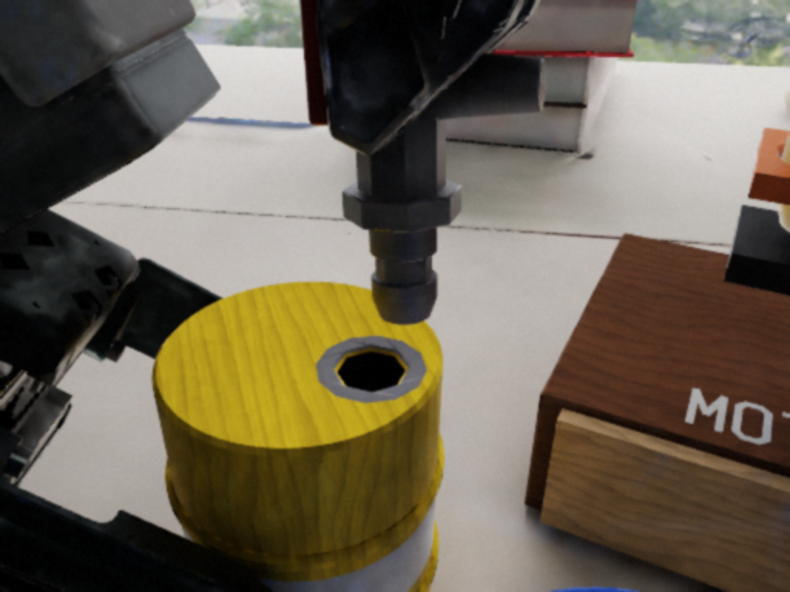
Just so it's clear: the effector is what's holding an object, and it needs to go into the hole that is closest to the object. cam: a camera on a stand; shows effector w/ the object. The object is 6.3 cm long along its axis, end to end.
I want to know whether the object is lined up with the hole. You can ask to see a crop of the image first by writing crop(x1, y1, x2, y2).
crop(220, 40, 700, 520)
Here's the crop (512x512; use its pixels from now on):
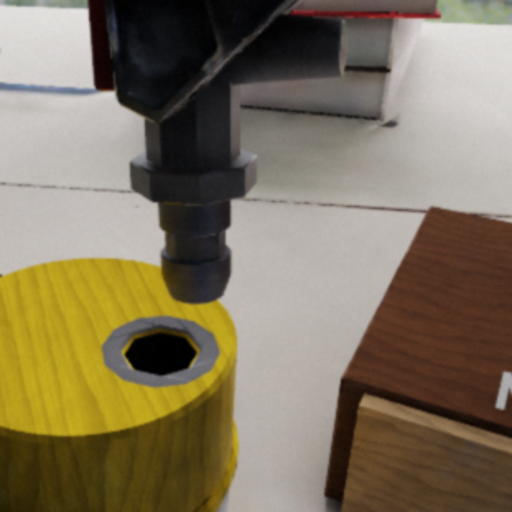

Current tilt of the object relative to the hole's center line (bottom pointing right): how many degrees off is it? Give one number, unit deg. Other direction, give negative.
2

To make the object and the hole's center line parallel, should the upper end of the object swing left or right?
right

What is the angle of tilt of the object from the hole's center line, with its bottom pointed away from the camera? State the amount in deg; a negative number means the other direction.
-9

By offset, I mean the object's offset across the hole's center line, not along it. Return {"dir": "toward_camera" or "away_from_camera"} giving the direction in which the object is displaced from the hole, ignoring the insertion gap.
{"dir": "toward_camera"}
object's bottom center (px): [196, 293]
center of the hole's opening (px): [161, 349]
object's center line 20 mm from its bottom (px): [194, 181]
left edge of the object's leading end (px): [166, 294]
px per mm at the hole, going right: 5.2
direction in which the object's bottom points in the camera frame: [0.03, 0.92, 0.39]
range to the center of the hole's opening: 14.7 cm
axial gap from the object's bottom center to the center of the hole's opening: 0.0167 m
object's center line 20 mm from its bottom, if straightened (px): [198, 188]
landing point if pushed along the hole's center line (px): [195, 369]
